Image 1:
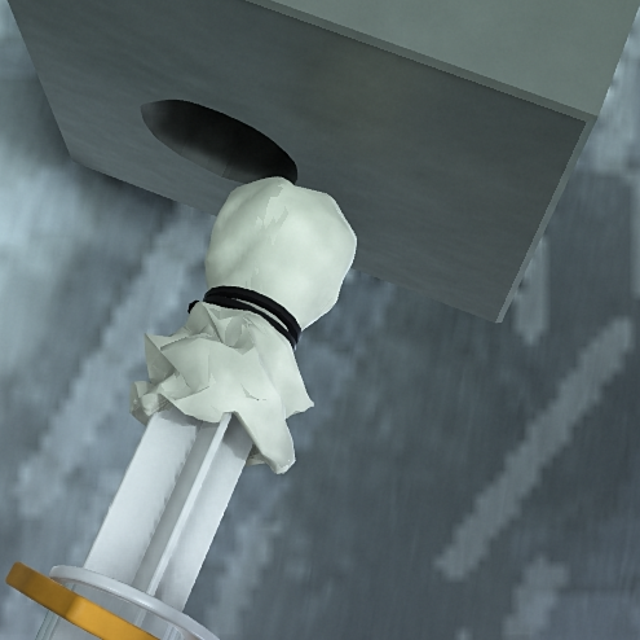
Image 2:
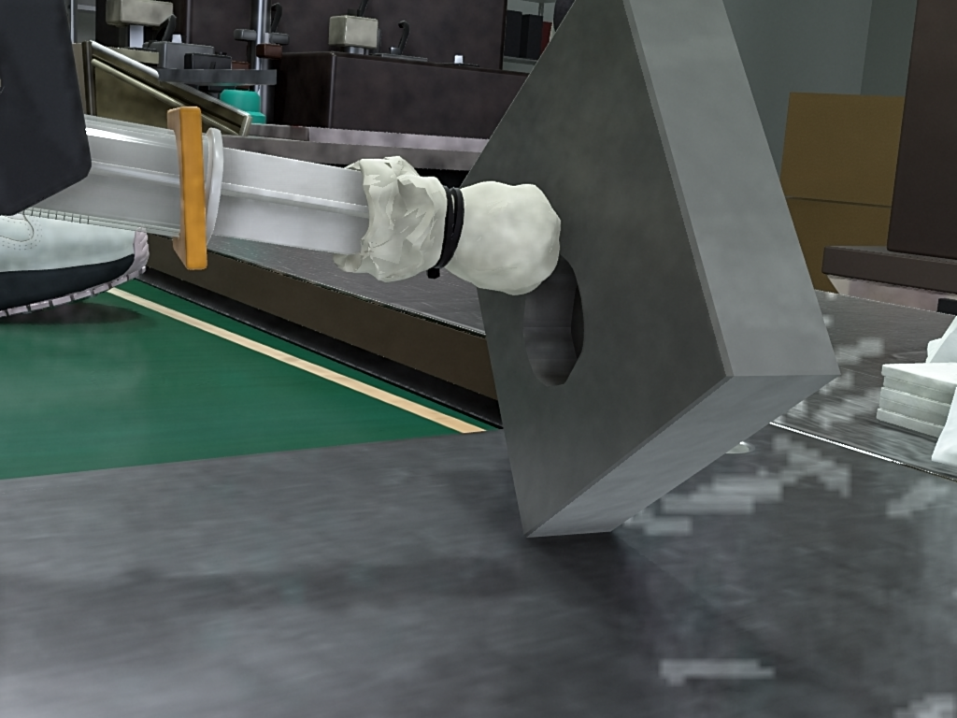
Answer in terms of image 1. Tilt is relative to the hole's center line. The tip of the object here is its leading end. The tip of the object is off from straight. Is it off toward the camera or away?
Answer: away

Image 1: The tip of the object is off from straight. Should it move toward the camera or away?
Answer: toward

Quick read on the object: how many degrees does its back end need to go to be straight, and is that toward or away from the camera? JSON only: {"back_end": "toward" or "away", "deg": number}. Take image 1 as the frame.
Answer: {"back_end": "away", "deg": 7}

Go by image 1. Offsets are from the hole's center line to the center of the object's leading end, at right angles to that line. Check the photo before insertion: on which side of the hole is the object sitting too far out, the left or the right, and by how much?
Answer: The right, 14 mm

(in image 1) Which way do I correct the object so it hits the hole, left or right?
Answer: left

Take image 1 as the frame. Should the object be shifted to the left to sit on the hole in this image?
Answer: Yes

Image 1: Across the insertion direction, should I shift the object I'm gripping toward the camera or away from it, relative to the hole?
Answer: I should shift it away from the camera.

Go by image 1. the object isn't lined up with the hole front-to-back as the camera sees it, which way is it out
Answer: forward, toward the camera

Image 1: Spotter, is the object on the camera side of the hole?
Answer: Yes
